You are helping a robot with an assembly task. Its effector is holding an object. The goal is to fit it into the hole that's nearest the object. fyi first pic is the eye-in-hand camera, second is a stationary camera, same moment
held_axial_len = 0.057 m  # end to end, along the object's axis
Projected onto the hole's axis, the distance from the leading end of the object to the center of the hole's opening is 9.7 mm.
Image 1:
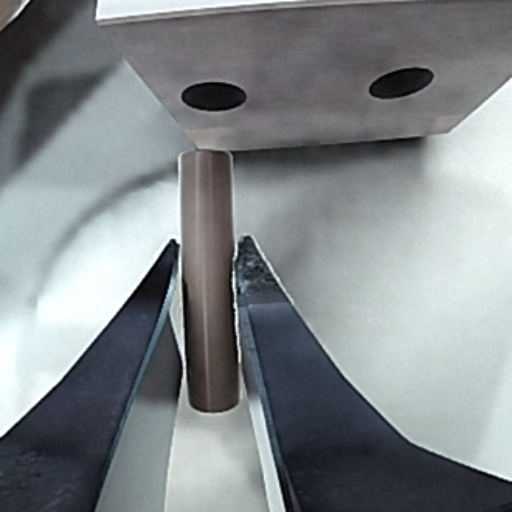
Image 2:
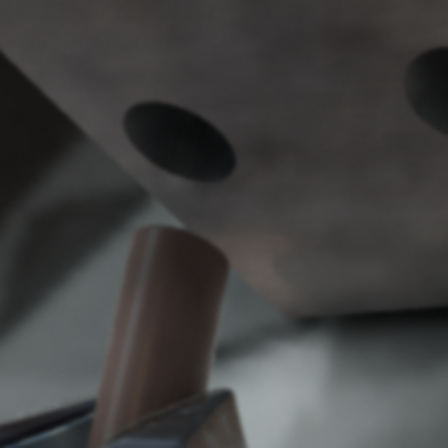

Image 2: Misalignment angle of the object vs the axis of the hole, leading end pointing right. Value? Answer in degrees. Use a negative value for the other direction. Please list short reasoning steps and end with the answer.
Leading end at [182, 249]
20 mm back along its center line: [155, 392]
If it were straight, that would be at [149, 388]
The difference has a component of 6.0 px right
At about 7.9 px/mm, that's 6.0 / 7.9 = 0.8 mm
Its tail end leans asin(0.8 / 20) = 2° that way, so its leading end points left
So: -2
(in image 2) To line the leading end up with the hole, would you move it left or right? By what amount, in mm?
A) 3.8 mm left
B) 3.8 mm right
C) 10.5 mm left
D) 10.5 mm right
A
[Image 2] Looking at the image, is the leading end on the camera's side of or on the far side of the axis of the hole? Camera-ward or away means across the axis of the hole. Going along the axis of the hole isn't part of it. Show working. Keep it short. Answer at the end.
Image 2: leading end at [182, 249], hole at [179, 143]
Image 1: leading end at [205, 154], hole at [213, 97]
Let g be the gap along the axis, d the offset away from image 2's camera, and s the offset to the right in image 2
s ≈ 3.8 mm
In image 2 it looks 13.5 mm out along the axis: 0.86 g + 0.52 d - 0.01 s = 13.5
In image 1 it looks -2.1 mm across the axis (right is positive): -0.53 d + 0.85 s = -2.1
Solving: g = 9.7 mm, d = 10.1 mm
So: far side
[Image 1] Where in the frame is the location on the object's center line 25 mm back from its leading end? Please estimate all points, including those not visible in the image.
[208, 265]
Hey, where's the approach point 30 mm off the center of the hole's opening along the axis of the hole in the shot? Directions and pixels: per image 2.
[125, 356]
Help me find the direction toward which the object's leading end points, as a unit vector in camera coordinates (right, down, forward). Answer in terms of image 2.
[0.09, -0.88, 0.47]
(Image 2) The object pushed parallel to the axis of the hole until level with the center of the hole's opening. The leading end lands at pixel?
[197, 187]
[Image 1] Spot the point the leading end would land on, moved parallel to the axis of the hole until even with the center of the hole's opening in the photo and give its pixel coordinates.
[205, 113]
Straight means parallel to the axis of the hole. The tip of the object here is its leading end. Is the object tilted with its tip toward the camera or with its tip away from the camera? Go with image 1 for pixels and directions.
It's tilted 4° with its tip toward the camera.
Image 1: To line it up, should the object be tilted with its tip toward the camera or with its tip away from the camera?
Tilt it 4° with its tip away from the camera.
